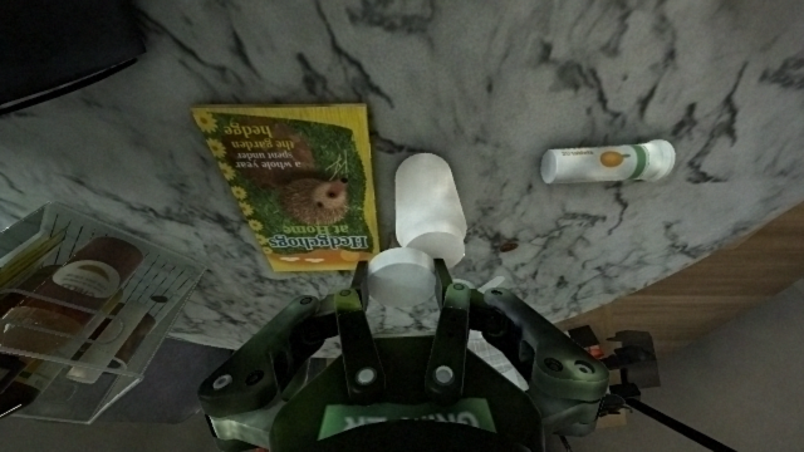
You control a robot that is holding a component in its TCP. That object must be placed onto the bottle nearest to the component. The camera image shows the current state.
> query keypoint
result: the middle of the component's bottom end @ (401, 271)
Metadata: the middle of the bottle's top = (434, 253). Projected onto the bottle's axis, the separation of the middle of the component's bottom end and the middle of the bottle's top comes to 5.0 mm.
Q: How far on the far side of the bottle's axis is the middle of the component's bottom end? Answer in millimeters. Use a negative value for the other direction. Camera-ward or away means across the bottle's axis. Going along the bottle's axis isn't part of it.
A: +10.8
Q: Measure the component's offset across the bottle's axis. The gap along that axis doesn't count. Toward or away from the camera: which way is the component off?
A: Away from the camera
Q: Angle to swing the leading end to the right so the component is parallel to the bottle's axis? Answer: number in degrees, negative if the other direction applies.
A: +1
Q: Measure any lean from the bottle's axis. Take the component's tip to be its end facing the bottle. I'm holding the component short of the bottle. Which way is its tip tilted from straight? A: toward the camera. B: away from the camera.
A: B
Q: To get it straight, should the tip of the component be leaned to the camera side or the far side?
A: Lean it 4° to the camera side.
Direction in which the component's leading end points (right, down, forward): [-0.03, -0.63, 0.77]
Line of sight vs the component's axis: 49°
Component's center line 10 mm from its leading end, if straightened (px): (402, 284)
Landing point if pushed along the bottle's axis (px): (401, 266)
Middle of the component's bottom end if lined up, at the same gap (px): (435, 259)
